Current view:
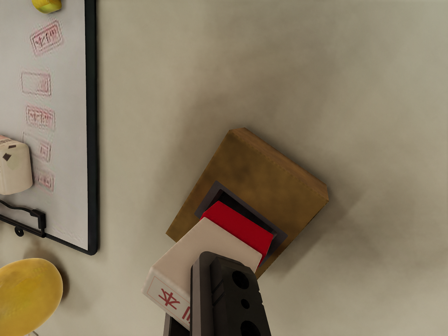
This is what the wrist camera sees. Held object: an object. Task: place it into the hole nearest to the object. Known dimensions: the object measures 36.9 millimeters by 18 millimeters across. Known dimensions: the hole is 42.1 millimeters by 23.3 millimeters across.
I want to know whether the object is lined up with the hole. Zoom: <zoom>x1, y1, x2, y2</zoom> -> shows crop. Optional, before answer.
<zoom>160, 116, 380, 336</zoom>
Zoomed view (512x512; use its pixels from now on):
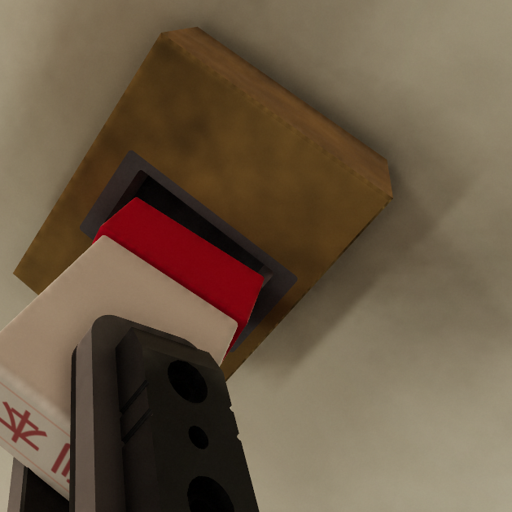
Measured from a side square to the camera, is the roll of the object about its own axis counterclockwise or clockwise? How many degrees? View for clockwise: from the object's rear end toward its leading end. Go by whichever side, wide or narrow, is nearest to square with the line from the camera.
5 degrees counterclockwise
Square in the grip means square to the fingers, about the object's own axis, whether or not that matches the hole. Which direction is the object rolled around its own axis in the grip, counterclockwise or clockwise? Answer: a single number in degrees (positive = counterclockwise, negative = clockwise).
8
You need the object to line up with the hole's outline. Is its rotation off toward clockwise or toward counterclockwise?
It's off toward counterclockwise.
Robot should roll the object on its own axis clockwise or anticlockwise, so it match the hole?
clockwise
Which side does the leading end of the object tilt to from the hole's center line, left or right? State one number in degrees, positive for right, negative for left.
1
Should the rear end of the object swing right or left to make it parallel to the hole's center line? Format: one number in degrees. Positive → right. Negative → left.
1
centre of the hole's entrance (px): [181, 251]
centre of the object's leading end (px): [183, 262]
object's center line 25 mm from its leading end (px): [146, 313]
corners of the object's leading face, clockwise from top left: [136, 195], [265, 276], [231, 331], [109, 250]
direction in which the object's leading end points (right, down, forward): [0.36, -0.20, 0.91]
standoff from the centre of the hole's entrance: 4.8 mm
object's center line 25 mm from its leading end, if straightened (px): [148, 314]
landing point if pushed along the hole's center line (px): [188, 254]
